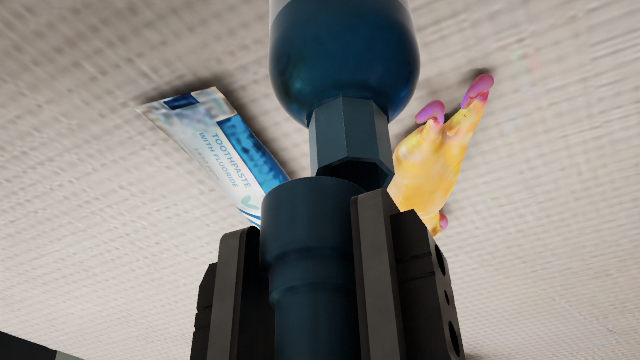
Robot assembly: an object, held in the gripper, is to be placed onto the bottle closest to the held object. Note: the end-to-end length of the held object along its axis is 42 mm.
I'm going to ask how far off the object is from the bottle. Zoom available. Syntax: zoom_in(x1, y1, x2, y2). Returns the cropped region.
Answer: zoom_in(120, 10, 470, 360)
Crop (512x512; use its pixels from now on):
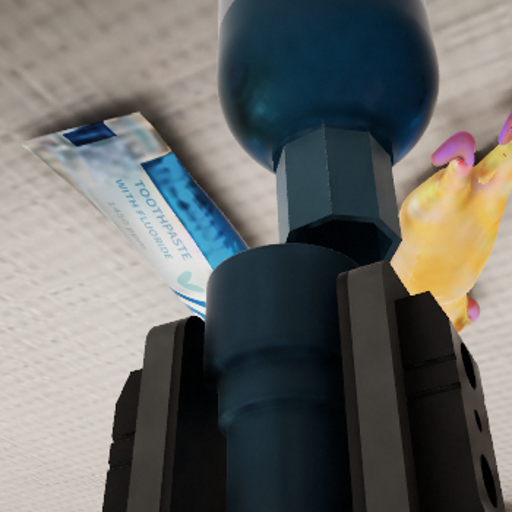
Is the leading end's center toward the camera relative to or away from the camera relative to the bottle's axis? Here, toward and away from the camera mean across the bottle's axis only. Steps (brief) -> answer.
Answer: Leading end at (286, 283), bottle at (340, 249)
Gap along the axis ≈ 3.8 mm
Pushed straight on, it lands at (285, 262)
Its miss has a component of 10.1 px away from the camera
Scale that way ≈ 3.49 px/mm
Offset = 10.1 / 3.49 = 2.9 mm
So: Away
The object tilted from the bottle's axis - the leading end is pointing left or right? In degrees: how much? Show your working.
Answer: Leading end at (286, 283)
30 mm back along its center line: (298, 470)
If it were straight, that would be at (294, 471)
The difference has a component of 4.4 px right
At about 7.35 px/mm, that's 4.4 / 7.35 = 0.6 mm
Its rear end leans asin(0.6 / 30) = 1° that way, so its leading end points left
So: Left, 1°
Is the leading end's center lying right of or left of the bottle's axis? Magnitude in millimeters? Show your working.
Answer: Leading end at (286, 283), bottle at (340, 249)
Gap along the axis ≈ 3.8 mm
Pushed straight on, it lands at (285, 262)
Its miss has a component of 55.1 px left
Scale that way ≈ 6.41 px/mm
Offset = 55.1 / 6.41 = 8.6 mm
So: Left, 8.6 mm
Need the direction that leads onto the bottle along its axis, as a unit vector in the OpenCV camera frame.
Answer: [-0.04, -0.83, 0.55]
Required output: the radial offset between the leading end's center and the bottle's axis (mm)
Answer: 9.1 mm
